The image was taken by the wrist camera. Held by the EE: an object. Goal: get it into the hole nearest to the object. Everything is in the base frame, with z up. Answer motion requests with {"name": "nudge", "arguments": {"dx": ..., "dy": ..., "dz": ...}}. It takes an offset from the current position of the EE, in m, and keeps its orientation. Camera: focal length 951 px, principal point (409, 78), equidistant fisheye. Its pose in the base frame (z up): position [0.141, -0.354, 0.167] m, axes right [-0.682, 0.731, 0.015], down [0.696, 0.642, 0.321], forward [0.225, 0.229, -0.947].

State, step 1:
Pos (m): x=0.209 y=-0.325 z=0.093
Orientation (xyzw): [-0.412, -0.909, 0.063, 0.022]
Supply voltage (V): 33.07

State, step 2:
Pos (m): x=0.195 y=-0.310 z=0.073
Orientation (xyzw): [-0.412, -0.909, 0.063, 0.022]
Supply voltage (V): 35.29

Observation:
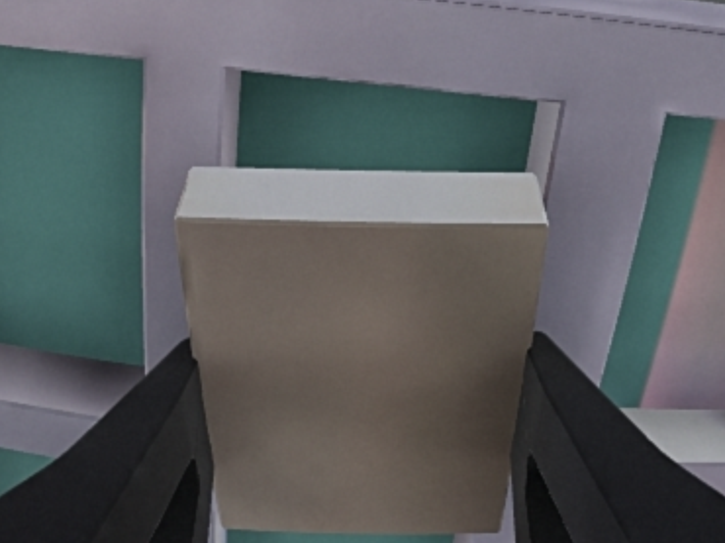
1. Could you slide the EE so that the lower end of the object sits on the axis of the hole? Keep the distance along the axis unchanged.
{"name": "nudge", "arguments": {"dx": -0.003, "dy": -0.001, "dz": 0.000}}
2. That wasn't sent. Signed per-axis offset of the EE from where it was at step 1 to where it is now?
x=-0.014 y=0.015 z=-0.020
